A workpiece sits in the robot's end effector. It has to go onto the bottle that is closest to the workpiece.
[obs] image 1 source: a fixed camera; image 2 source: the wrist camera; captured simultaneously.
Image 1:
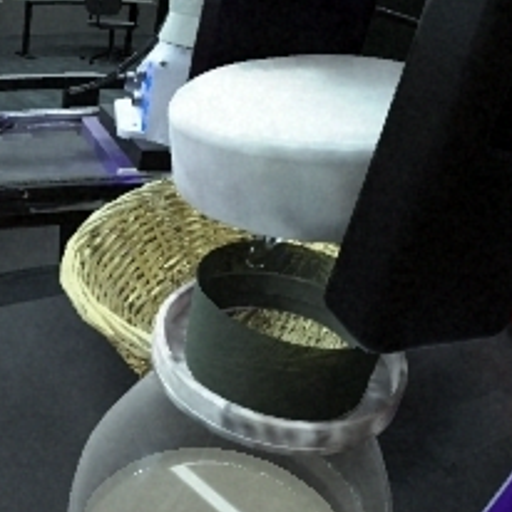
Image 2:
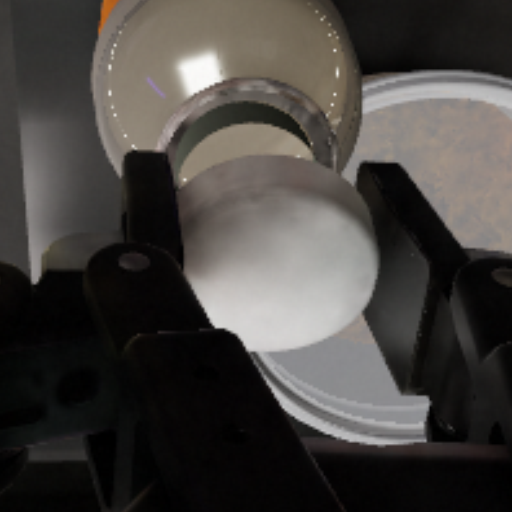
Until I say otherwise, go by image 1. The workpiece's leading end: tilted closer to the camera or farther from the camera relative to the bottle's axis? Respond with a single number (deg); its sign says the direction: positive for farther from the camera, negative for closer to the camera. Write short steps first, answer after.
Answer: If it were straight, the workpiece would be seen about 75° from end-on
It's seen about 66° from end-on
Its tail end leans 75 - 66 = 9° closer to the camera, so its leading end points farther from the camera
=> 9
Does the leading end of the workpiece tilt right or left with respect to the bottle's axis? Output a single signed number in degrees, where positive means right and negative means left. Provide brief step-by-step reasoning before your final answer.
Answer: Leading end at (332, 164)
10 mm back along its center line: (335, 81)
If it were straight, that would be at (356, 82)
The difference has a component of 20.1 px left
At about 9.64 px/mm, that's 20.1 / 9.64 = 2.1 mm
Its tail end leans asin(2.1 / 10) = 12° that way, so its leading end points right
=> 12
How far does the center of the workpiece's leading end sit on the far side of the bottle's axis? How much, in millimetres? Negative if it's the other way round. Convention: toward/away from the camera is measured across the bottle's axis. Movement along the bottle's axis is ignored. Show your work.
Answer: Image 1: leading end at (332, 164), bottle at (288, 335)
Image 2: leading end at (263, 238), bottle at (249, 175)
Let g be the gap along the axis, d the offset away from image 1's camera, and s the offset to the right in image 1
s ≈ -0.7 mm
In image 1 it looks 20.2 mm out along the axis: 0.84 g + 0.54 d = 20.2
In image 2 it looks 10.6 mm out along the axis: 0.41 g - 0.78 d - 0.48 s = 10.6
Solving: g = 24.3 mm, d = -0.4 mm
=> -0.4
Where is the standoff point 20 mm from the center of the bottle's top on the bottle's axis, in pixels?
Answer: (329, 198)
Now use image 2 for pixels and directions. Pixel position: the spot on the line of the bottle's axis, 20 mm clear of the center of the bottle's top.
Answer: (262, 222)
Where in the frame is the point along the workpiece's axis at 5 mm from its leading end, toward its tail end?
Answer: (266, 260)
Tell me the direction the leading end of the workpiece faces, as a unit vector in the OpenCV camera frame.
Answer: [0.05, -0.61, 0.79]
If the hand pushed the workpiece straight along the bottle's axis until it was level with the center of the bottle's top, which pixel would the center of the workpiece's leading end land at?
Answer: (248, 179)
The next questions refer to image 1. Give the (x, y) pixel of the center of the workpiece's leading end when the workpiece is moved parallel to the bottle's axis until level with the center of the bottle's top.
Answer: (282, 335)
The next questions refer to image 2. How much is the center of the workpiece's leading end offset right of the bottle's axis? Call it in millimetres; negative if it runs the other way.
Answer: -0.4
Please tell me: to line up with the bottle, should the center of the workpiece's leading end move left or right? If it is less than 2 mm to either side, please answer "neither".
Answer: neither
